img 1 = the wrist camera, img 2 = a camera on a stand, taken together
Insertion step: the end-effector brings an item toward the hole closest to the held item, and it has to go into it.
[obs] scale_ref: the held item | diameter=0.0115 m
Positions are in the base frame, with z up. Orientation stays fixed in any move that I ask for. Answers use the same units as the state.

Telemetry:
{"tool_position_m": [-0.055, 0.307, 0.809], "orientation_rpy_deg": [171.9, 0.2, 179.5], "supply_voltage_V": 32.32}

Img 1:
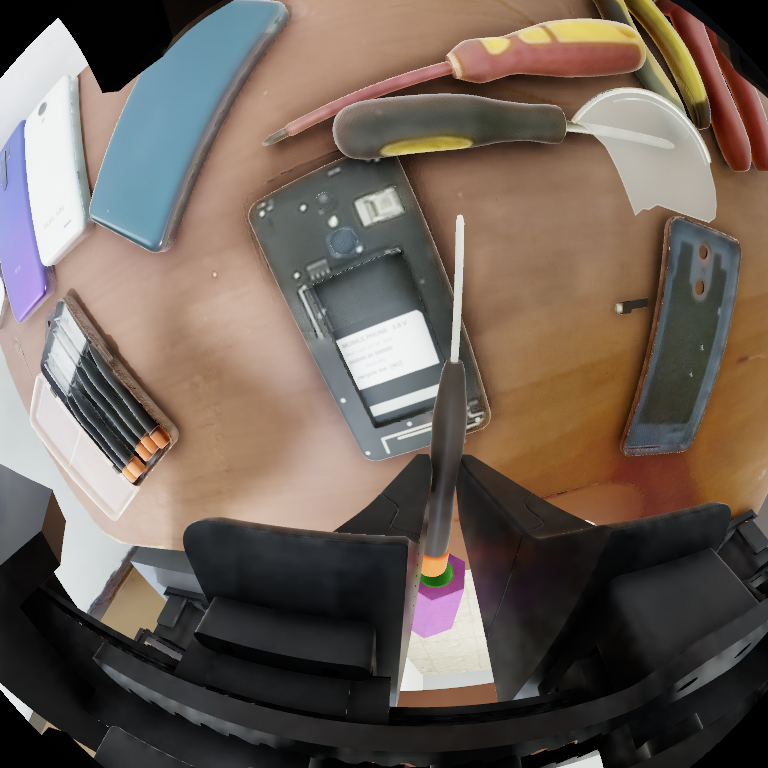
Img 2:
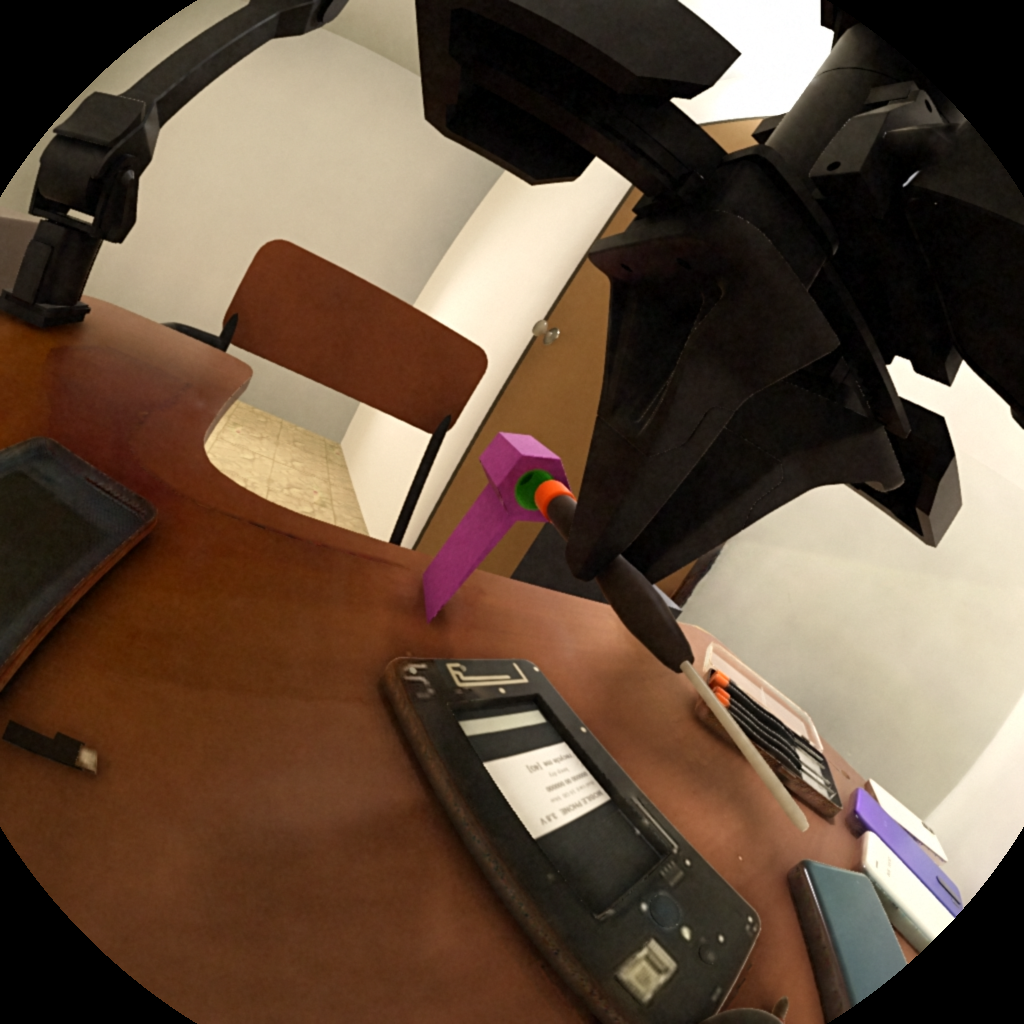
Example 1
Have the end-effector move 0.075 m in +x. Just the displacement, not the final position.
[0.075, 0.000, 0.000]
